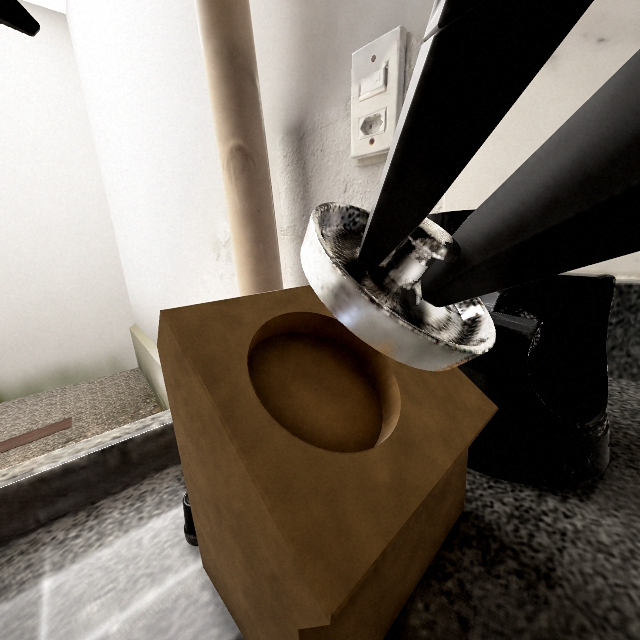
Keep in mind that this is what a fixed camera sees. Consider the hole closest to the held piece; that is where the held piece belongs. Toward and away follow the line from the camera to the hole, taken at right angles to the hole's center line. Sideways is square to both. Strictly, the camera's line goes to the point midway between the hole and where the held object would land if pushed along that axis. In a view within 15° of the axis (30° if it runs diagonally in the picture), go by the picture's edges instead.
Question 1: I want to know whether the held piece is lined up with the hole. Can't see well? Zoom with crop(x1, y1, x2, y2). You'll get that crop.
crop(130, 170, 520, 560)
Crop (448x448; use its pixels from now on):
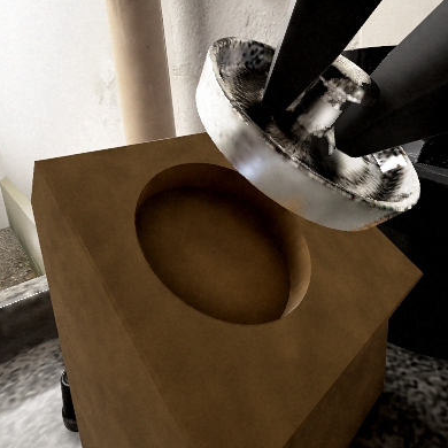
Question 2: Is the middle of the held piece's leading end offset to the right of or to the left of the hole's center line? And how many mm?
Right, 0.3 mm
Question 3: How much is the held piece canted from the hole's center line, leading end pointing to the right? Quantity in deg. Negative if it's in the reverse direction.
-4
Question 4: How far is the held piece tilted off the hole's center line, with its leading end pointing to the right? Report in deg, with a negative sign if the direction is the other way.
-4
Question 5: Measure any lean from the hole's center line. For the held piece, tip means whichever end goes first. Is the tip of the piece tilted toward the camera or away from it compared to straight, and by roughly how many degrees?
Toward the camera, 3°
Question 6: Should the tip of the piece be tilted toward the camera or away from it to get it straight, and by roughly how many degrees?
Away from the camera, 3°
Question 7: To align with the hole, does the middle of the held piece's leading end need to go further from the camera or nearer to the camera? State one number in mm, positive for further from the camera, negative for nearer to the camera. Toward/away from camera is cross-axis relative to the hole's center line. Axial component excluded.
0.1
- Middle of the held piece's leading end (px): (293, 141)
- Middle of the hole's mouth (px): (228, 229)
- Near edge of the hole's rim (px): (179, 299)
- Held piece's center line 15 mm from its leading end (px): (345, 77)
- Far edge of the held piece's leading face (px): (313, 110)
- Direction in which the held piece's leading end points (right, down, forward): [-0.47, 0.66, 0.58]
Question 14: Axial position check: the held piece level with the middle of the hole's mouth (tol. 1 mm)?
No
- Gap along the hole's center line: 30.0 mm
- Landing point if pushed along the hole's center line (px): (229, 230)
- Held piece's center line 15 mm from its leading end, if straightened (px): (339, 74)
